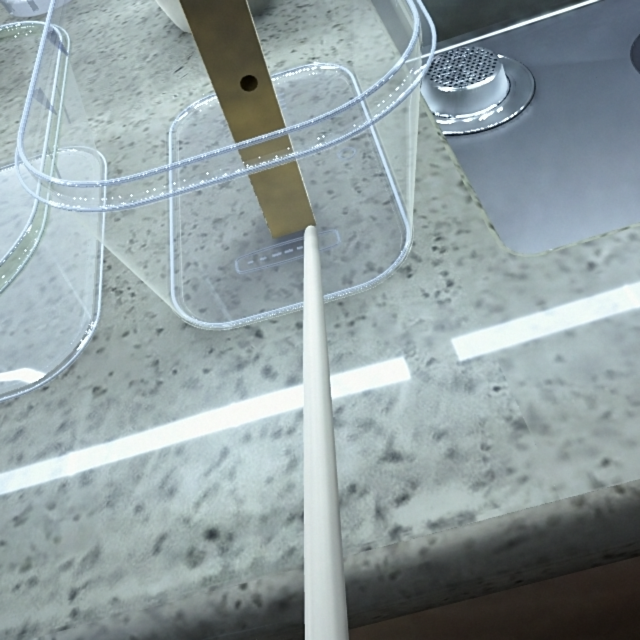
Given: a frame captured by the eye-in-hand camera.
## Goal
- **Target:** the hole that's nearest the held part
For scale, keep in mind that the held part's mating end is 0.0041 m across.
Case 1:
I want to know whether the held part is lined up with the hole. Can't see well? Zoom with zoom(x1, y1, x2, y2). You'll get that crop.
zoom(140, 50, 450, 360)
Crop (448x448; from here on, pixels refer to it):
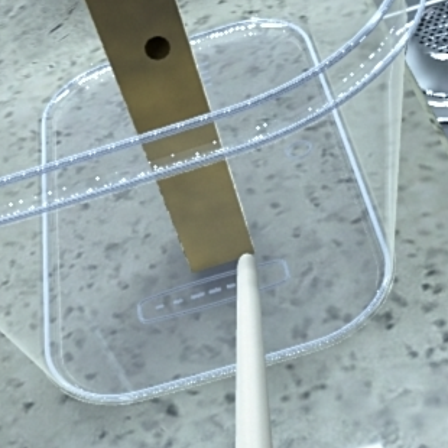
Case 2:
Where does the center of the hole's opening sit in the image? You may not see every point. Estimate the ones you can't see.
(157,48)
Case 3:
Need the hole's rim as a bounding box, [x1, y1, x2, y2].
[144, 36, 170, 60]
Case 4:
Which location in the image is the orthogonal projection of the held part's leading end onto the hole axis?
(201,224)
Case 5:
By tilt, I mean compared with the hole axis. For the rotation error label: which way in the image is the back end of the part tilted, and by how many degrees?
Left, 7.7°
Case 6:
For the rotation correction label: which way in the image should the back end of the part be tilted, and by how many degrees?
Right, 7.7°
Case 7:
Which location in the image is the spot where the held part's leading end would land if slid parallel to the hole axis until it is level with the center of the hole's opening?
(196,82)
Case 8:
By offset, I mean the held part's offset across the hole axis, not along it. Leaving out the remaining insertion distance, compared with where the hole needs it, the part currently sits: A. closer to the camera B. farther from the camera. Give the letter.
B
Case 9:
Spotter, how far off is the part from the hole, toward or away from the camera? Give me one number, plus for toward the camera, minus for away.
-11 mm
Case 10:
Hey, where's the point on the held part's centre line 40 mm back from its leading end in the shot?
(252,399)
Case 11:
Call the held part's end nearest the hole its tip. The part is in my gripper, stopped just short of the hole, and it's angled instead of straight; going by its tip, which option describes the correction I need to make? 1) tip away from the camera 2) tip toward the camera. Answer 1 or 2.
2
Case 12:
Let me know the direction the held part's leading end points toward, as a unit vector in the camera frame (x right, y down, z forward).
[-0.03, -0.65, 0.76]
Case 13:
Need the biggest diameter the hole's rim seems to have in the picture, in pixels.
26 px
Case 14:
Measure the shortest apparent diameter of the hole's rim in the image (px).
24 px
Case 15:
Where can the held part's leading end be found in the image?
(247,258)
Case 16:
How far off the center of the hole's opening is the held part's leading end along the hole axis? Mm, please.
62 mm
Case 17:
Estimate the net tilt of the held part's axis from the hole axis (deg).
12.5°
